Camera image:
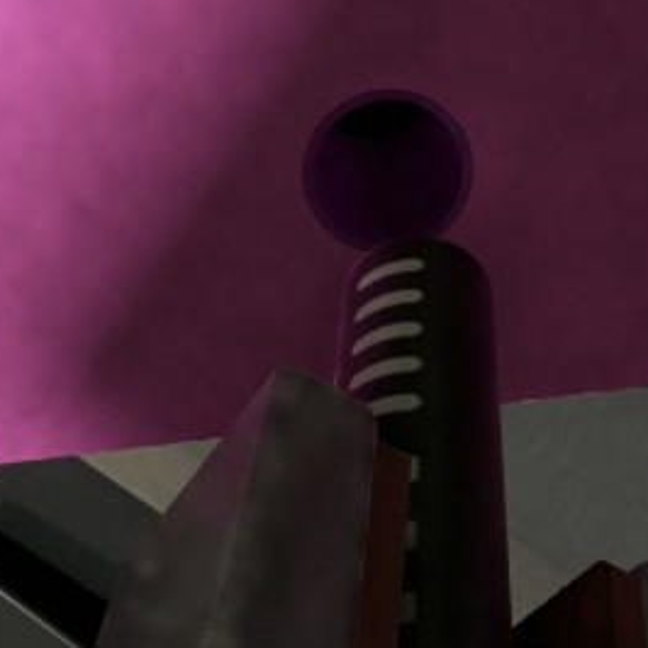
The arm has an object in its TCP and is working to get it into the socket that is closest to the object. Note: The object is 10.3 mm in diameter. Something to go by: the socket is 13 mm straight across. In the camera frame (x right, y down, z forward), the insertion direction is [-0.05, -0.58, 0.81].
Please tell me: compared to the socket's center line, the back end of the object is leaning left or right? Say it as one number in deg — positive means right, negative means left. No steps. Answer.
-6
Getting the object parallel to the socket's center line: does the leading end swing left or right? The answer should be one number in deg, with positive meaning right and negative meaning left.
-6
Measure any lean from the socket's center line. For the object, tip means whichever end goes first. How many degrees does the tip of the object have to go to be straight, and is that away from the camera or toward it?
6°, away from the camera
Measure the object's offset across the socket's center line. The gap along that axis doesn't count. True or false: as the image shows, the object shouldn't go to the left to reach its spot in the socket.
False
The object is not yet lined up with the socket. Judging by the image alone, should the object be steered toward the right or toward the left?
Toward the left
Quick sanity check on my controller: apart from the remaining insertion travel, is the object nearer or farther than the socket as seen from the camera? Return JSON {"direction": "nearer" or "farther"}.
{"direction": "nearer"}
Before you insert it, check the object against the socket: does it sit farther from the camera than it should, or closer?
Closer
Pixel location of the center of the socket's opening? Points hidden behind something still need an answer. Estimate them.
(388, 174)
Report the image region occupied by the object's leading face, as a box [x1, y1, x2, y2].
[342, 230, 494, 359]
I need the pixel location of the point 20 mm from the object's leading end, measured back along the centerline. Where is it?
(413, 494)
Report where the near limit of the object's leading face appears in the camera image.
(406, 231)
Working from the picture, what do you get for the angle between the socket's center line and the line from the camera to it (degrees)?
22
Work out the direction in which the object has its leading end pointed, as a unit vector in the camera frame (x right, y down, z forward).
[0.04, -0.67, 0.74]
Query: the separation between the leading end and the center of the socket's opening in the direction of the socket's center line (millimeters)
28
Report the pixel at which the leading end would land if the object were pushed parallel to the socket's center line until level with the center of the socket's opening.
(392, 151)
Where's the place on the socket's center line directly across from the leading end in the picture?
(412, 324)
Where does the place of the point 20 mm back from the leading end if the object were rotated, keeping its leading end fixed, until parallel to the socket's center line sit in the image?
(447, 461)
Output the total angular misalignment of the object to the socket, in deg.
8
